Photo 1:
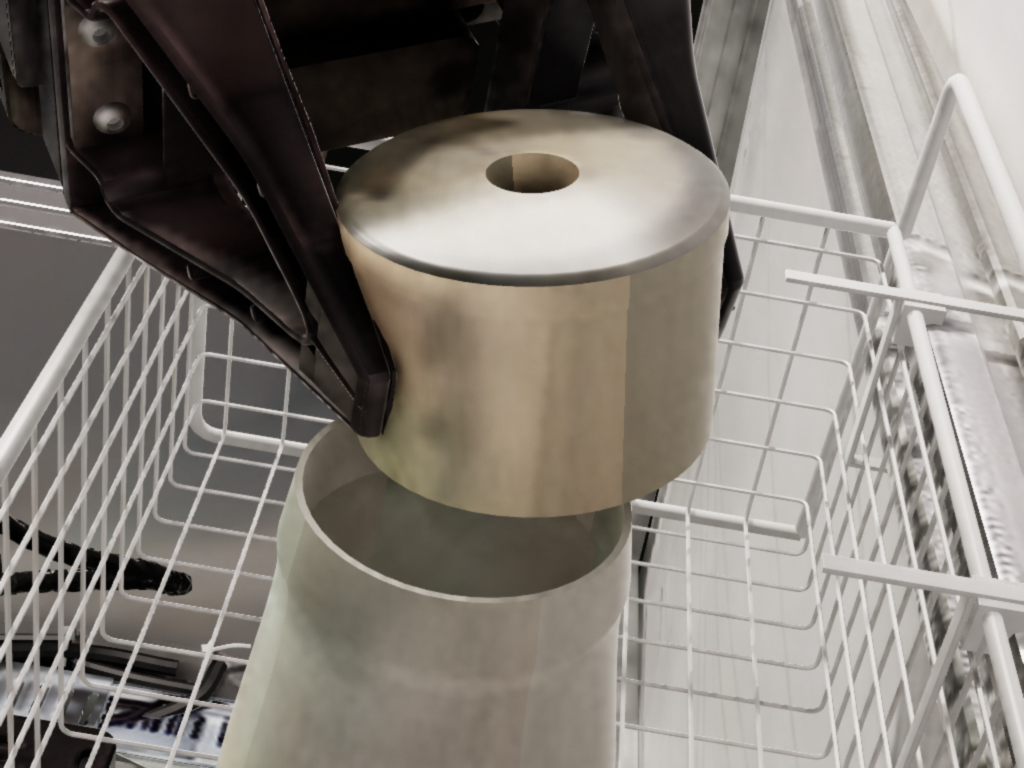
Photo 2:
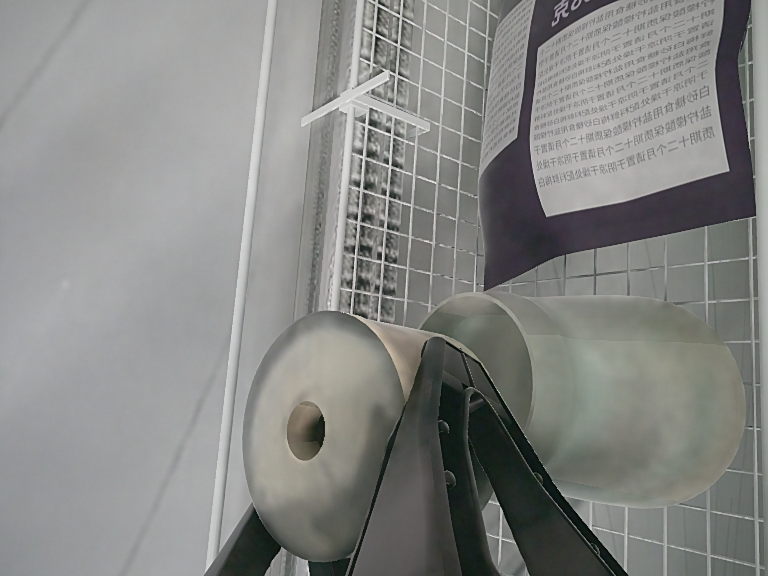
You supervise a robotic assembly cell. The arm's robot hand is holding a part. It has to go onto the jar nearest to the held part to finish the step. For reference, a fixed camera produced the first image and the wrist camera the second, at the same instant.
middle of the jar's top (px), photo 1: (466, 489)
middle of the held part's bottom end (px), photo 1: (533, 409)
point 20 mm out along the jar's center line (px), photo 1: (488, 365)
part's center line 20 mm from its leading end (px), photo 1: (532, 283)
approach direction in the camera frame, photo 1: [-0.16, 0.83, 0.53]
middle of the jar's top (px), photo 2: (460, 384)
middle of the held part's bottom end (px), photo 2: (417, 432)
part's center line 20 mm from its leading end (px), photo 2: (360, 431)
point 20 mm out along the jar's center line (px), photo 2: (397, 378)
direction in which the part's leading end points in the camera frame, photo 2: [0.68, 0.18, 0.72]
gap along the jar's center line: 7 mm
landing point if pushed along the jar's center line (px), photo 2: (437, 433)
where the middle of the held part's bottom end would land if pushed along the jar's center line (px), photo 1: (525, 446)
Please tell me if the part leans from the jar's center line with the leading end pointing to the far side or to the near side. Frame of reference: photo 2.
far side
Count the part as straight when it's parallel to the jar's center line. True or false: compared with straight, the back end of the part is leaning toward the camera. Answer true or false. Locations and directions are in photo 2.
true
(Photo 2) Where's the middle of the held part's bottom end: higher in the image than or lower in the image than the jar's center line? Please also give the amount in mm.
12 mm lower
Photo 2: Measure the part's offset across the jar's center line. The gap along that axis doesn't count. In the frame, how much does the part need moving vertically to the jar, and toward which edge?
12 mm, toward the top edge
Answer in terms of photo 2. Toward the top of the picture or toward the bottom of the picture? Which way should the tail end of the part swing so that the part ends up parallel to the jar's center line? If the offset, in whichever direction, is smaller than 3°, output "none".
none
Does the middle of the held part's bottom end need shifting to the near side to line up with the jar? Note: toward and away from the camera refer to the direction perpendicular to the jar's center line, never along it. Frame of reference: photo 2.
yes
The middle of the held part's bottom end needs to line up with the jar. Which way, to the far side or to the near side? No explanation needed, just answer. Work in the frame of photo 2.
near side
